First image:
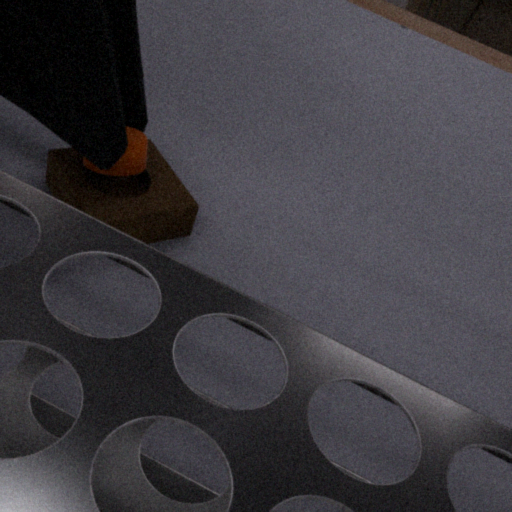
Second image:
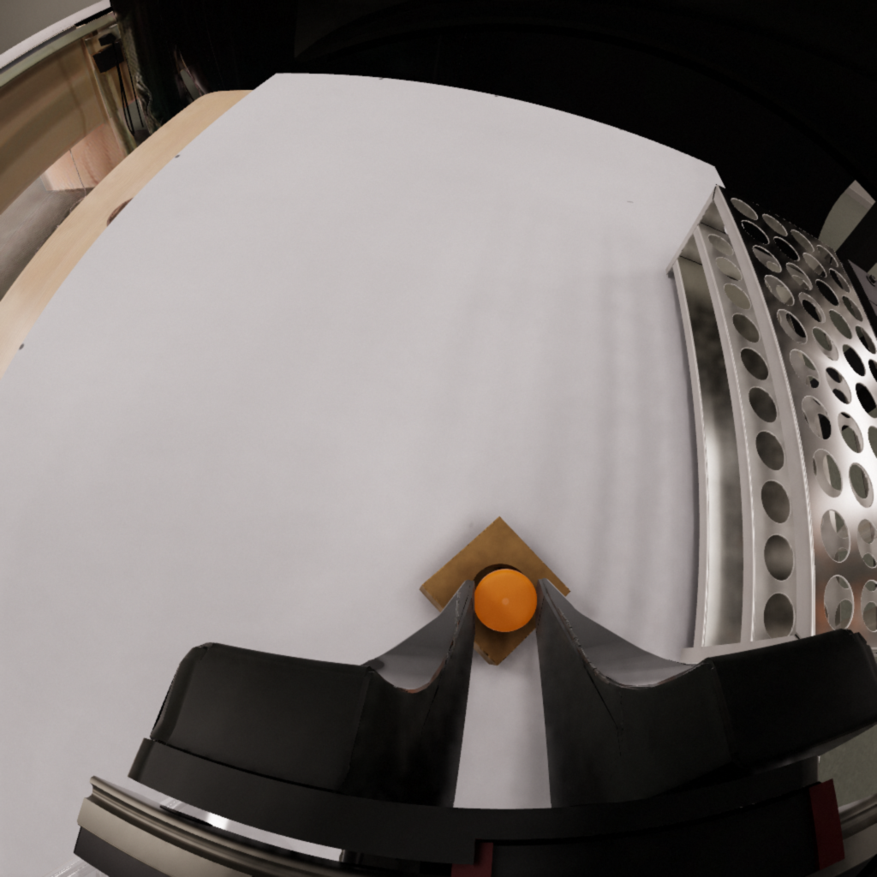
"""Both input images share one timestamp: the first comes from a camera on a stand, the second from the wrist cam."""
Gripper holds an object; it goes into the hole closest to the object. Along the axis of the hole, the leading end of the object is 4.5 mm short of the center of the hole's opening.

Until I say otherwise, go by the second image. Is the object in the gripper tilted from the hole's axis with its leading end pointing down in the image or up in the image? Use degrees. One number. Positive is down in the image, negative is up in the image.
-4

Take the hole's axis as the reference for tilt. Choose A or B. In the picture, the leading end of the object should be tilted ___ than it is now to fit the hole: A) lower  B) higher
A

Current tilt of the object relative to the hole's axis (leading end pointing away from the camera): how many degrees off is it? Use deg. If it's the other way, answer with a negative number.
16
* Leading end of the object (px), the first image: (114, 164)
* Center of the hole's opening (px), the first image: (118, 176)
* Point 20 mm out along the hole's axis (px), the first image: (127, 128)
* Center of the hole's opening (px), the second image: (501, 594)
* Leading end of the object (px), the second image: (504, 598)
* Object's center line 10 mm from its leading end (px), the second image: (505, 601)
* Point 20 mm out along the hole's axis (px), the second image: (516, 588)
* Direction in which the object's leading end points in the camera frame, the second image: [0.13, 0.27, 0.95]
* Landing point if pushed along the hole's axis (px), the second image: (501, 599)
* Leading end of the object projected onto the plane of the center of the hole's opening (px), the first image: (112, 174)

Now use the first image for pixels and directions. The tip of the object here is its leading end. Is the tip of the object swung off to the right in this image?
Yes.

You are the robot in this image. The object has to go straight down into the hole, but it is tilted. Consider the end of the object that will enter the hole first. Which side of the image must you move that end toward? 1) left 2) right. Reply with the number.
1
